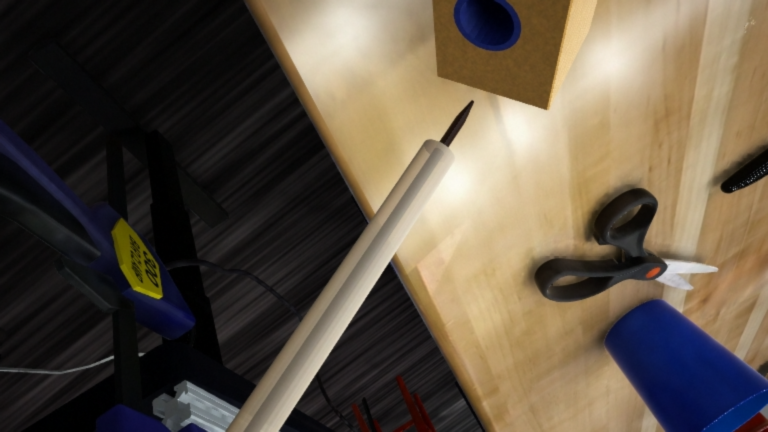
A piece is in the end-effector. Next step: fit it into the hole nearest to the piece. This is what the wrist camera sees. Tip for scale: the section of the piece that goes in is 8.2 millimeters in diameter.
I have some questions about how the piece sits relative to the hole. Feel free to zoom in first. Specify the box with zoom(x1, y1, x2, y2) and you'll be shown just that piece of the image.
zoom(340, 0, 640, 300)
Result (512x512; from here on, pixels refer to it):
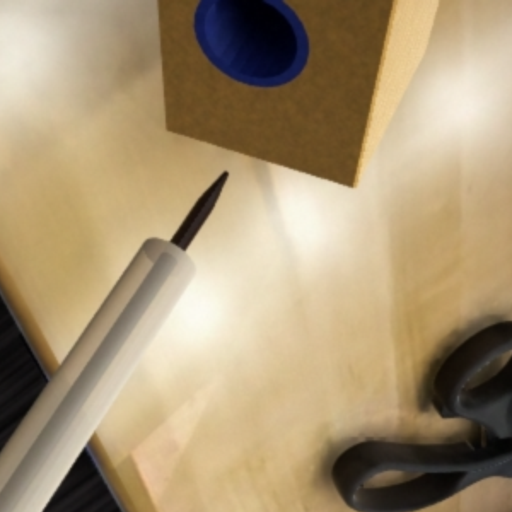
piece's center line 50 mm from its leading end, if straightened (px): (50,475)
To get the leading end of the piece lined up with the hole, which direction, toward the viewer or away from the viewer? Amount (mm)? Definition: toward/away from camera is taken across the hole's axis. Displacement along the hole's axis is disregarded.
toward, 8.6 mm
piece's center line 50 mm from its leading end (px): (29,466)
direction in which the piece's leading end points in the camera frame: [0.53, -0.78, 0.31]
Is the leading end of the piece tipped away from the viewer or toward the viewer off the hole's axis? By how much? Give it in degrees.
toward, 2.2°
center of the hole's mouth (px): (249,38)
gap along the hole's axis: 14.5 mm
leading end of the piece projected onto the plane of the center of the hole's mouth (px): (268,101)
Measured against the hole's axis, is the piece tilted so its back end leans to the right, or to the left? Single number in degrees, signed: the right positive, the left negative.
-3.1
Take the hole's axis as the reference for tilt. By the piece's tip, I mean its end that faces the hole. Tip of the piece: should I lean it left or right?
Left.
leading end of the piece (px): (226,173)
